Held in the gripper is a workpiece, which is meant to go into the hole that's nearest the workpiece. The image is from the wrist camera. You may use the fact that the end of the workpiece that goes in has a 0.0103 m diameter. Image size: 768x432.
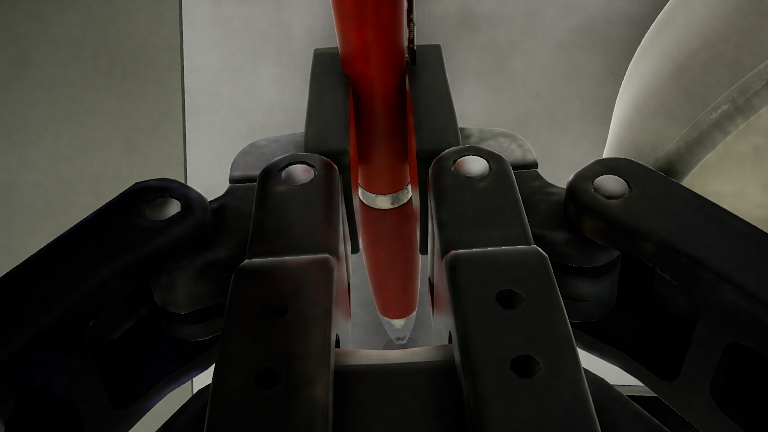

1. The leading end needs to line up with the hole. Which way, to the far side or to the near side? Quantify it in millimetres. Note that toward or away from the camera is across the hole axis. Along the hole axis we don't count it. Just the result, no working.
0.4 mm to the near side

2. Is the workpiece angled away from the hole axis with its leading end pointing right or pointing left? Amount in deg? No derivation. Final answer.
1° left

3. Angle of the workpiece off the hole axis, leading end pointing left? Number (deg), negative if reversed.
1

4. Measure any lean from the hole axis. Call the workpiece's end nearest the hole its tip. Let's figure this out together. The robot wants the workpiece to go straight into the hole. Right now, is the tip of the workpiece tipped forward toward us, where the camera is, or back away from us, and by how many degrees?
Forward toward us, 6 degrees.
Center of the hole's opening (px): (402, 355)
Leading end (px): (400, 339)
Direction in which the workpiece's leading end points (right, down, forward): [0.07, 0.72, 0.69]
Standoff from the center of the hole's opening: 7.5 mm
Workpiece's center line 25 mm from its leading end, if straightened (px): (392, 284)
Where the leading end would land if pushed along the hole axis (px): (402, 354)
